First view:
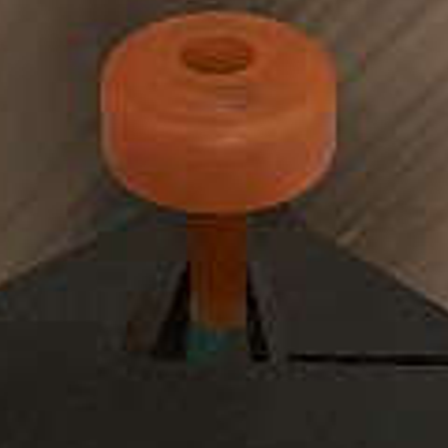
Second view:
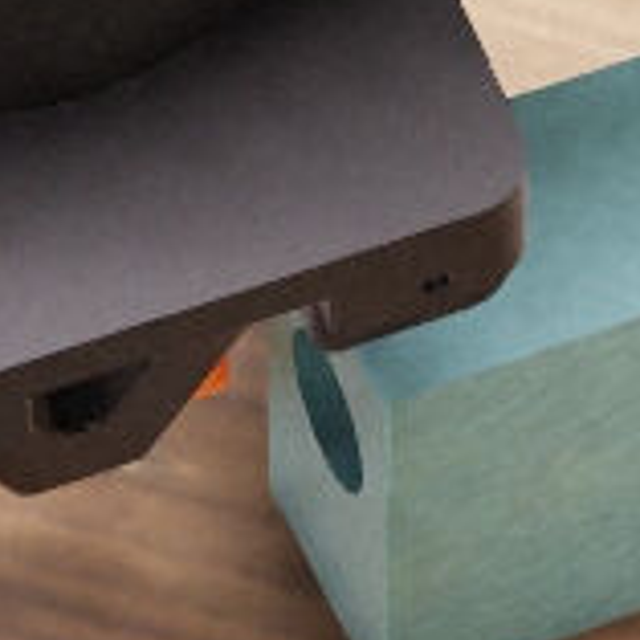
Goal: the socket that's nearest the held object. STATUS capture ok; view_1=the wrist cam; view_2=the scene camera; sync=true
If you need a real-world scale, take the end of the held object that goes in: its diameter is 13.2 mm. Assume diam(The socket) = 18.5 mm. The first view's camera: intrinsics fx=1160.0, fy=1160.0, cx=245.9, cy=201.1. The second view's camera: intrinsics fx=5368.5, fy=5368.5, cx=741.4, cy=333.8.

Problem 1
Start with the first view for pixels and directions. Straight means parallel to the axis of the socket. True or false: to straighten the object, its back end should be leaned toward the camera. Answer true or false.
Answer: false

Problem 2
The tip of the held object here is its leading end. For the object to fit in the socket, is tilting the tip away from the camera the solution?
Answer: No

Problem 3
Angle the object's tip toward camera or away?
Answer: toward

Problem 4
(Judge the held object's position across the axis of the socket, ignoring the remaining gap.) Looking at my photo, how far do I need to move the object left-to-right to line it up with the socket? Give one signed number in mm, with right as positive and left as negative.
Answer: -8 mm

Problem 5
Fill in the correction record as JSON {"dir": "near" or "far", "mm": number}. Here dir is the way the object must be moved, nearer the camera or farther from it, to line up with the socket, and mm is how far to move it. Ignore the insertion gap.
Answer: {"dir": "far", "mm": 6}

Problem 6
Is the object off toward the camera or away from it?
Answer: toward
